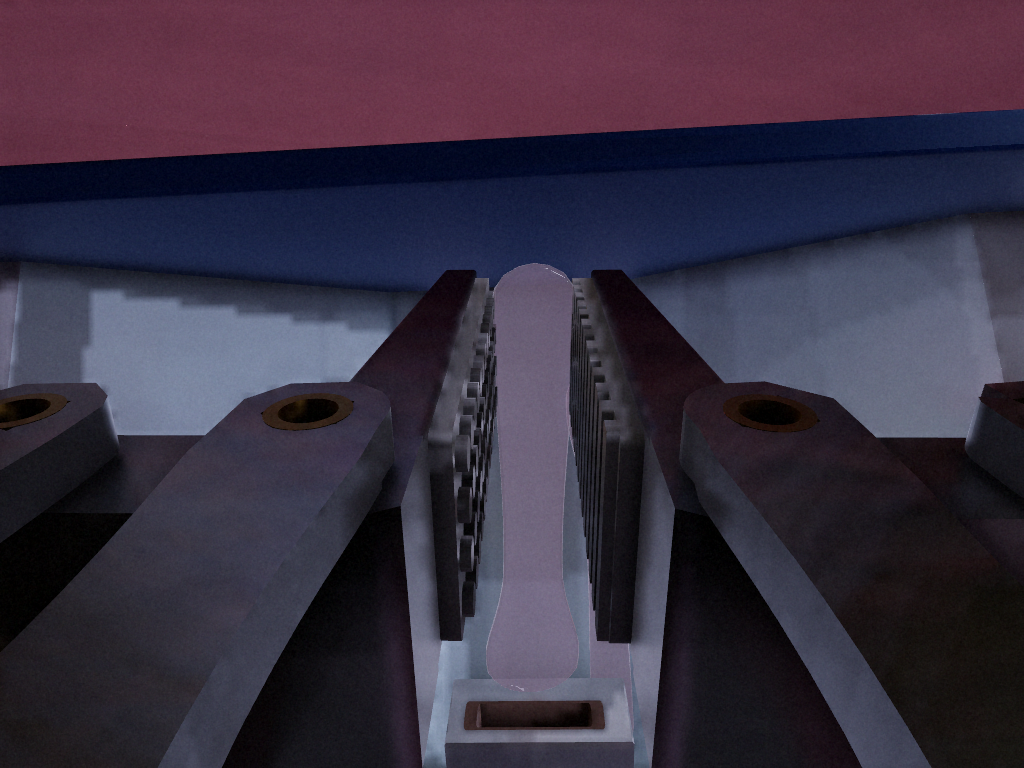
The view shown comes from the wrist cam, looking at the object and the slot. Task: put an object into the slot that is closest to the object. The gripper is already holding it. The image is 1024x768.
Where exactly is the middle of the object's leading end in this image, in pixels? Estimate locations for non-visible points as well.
(532, 689)

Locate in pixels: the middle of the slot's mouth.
(534, 714)

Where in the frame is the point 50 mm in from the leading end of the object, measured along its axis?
(532, 570)

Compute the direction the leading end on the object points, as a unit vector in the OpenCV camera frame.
[0.02, 0.77, 0.63]

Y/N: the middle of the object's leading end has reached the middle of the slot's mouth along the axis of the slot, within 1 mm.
yes

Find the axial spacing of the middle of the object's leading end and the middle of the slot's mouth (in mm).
0.6 mm

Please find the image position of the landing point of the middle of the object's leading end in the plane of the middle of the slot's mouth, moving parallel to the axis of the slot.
(532, 691)

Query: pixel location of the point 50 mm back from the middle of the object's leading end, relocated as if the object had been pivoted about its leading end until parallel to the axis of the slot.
(526, 517)

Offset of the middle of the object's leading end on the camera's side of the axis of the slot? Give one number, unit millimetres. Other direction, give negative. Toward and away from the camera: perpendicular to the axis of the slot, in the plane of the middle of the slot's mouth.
-7.5

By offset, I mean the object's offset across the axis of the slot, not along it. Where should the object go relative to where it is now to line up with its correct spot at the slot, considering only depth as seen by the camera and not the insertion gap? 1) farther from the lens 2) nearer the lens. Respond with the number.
2

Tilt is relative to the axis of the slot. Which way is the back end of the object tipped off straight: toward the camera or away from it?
The back end is tipped toward the camera.

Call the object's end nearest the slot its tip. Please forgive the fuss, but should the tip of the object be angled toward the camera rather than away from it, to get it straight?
Yes

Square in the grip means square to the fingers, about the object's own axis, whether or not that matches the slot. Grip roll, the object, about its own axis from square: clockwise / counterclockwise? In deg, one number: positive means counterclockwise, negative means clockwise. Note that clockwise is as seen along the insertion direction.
4

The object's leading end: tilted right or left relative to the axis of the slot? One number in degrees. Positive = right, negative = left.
-1

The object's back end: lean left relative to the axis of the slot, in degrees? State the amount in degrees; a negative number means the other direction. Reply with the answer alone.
-1

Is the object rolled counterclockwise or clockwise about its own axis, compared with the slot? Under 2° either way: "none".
counterclockwise

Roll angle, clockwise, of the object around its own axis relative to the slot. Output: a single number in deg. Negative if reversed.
-4
